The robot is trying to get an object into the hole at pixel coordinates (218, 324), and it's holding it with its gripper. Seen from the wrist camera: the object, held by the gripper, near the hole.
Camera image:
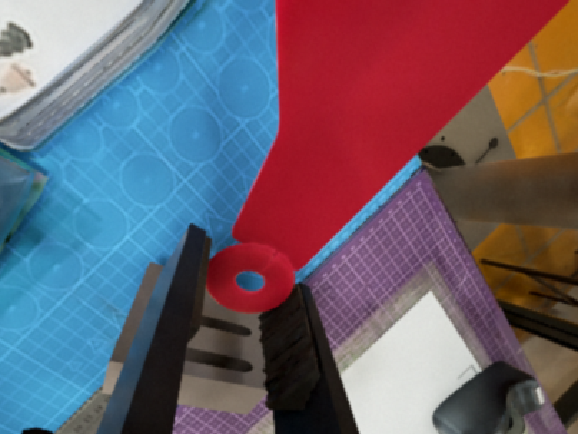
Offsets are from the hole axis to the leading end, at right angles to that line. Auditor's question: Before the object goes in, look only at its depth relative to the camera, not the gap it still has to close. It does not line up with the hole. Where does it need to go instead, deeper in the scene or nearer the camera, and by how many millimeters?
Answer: Deeper in the scene, 14 mm
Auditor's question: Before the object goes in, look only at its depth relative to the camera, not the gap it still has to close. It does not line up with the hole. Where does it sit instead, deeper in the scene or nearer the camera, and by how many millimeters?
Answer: Nearer the camera, 14 mm
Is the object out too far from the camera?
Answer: No
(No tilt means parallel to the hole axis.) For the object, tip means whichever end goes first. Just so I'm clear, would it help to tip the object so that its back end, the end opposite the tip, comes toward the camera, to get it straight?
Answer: Yes
